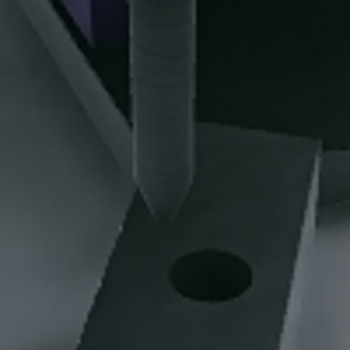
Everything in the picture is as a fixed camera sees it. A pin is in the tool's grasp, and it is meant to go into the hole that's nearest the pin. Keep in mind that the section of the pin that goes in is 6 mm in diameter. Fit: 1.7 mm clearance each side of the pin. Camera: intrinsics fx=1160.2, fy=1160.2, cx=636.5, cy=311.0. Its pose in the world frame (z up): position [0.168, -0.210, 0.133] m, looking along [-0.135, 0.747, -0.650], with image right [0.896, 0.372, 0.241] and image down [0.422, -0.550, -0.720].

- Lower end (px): [164, 218]
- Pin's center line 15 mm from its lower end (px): [163, 109]
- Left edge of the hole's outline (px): [168, 275]
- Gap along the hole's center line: 7.8 mm
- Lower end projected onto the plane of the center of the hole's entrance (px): [165, 269]
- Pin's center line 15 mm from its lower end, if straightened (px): [160, 108]
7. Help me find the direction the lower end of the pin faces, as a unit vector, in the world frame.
[-0.02, 0.00, -1.00]
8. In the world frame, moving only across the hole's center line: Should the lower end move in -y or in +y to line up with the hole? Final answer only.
+y
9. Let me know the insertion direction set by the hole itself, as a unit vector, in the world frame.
[0.00, 0.00, -1.00]
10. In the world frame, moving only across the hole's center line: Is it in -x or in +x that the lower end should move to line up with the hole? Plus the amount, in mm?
4.6 mm +x
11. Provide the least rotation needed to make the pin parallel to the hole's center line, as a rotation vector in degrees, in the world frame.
[0, -1, 0]
